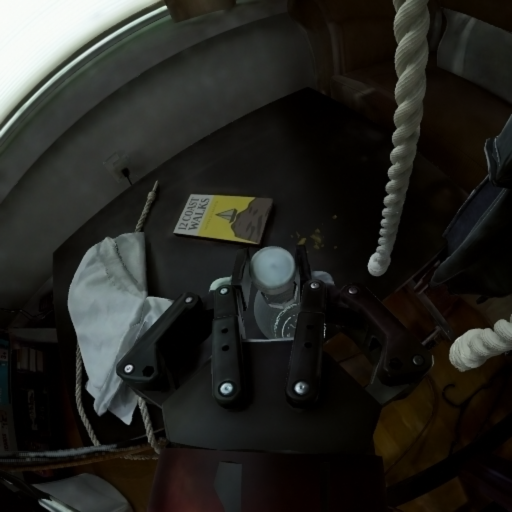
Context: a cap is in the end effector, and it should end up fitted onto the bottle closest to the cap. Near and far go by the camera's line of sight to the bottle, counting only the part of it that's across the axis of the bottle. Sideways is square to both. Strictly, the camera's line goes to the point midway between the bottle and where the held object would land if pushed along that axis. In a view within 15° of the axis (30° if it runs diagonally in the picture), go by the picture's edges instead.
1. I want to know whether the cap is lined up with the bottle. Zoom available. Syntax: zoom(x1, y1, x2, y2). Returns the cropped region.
zoom(230, 230, 330, 330)
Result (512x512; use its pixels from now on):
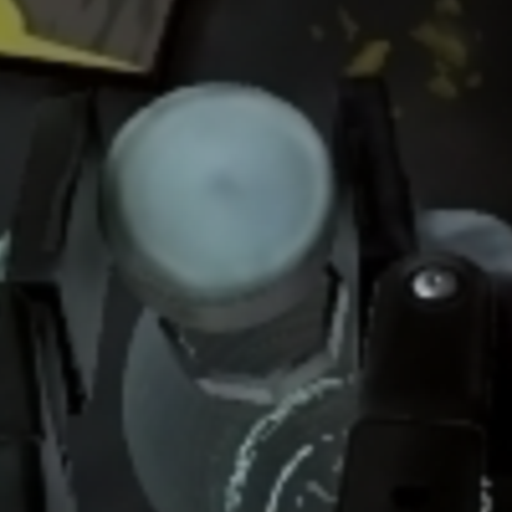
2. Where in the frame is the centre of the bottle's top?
(248, 299)
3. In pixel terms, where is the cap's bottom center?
(222, 223)
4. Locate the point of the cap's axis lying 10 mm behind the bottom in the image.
(214, 192)
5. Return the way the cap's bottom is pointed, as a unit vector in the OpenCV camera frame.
[0.16, 0.44, 0.89]
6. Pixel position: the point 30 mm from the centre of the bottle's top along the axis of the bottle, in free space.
(201, 210)
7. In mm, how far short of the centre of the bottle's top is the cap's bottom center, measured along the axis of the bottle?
3.1 mm
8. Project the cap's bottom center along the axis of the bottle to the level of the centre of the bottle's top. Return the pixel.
(226, 231)
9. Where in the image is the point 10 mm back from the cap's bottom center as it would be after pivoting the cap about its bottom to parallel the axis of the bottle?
(207, 192)
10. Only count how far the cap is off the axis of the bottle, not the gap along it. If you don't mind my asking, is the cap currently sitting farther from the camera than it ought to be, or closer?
farther
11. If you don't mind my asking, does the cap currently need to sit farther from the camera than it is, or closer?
closer
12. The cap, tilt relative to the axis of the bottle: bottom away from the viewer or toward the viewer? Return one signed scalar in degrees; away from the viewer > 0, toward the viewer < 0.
2
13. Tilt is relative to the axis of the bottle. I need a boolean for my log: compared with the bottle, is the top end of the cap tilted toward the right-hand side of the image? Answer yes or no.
yes
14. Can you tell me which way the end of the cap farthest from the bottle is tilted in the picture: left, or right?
Right
